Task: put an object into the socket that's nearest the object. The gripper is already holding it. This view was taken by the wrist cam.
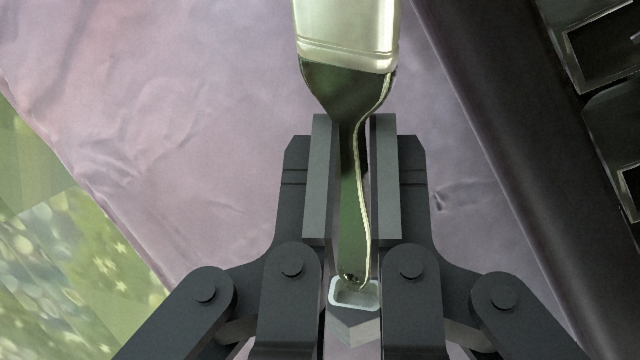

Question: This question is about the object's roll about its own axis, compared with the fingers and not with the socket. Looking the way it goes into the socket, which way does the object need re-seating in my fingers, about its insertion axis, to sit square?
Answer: Counterclockwise
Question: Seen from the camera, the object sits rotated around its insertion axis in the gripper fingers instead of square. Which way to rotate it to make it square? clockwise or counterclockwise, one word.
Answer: counterclockwise
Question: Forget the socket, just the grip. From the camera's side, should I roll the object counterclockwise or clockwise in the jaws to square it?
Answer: counterclockwise
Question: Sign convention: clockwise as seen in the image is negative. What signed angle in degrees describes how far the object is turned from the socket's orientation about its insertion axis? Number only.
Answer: -11.0
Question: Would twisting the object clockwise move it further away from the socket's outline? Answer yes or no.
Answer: Yes
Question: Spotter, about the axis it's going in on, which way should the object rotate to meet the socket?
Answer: Counterclockwise
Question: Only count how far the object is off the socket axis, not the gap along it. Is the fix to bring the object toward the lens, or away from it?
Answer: Toward the lens, 2.0 mm.
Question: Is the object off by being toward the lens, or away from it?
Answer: Away from the lens, 2.0 mm.
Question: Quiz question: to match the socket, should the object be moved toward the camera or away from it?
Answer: Toward it
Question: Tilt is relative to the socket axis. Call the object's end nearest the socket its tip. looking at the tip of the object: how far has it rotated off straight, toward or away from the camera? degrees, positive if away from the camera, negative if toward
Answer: -4.7°
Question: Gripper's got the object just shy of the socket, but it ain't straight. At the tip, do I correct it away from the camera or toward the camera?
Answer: Away
